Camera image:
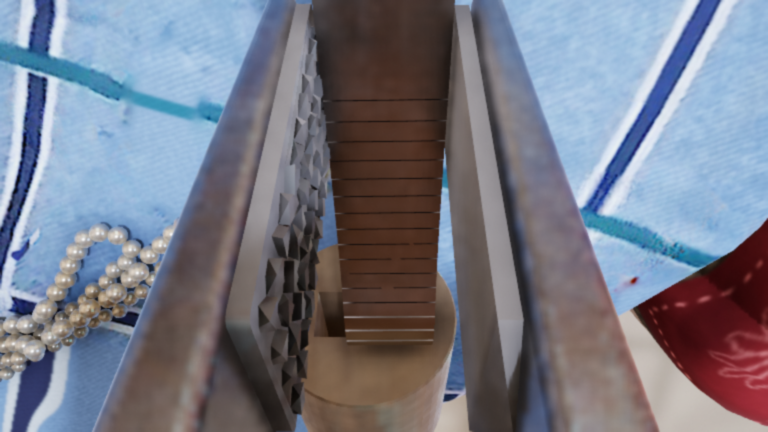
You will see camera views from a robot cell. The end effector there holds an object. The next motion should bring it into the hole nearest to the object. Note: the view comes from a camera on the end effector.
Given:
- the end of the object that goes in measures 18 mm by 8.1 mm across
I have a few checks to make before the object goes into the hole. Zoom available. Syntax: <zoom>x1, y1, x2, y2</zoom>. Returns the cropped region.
<zoom>250, 50, 620, 420</zoom>
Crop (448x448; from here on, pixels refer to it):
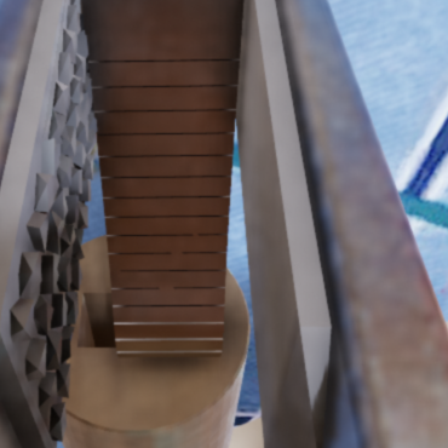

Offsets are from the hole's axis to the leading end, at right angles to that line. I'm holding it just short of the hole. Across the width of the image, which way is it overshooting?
To the right.

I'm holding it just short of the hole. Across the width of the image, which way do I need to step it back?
To the left.

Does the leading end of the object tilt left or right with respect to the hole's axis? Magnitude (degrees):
Left, 1°

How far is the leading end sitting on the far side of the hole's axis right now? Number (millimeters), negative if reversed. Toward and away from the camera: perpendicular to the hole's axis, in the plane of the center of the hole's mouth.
-6.7

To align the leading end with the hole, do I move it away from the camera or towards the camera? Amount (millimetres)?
Away, 6.7 mm

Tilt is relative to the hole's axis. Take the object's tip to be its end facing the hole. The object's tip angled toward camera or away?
toward

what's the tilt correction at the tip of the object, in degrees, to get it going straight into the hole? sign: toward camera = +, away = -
-13°
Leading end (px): (169, 351)
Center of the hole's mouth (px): (137, 319)
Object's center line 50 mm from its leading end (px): (165, 109)
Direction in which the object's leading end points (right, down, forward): [0.02, 0.78, 0.63]
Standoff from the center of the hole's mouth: 0.1 mm
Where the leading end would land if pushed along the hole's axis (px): (169, 351)
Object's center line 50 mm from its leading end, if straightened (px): (165, 170)
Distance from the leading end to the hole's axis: 8.7 mm
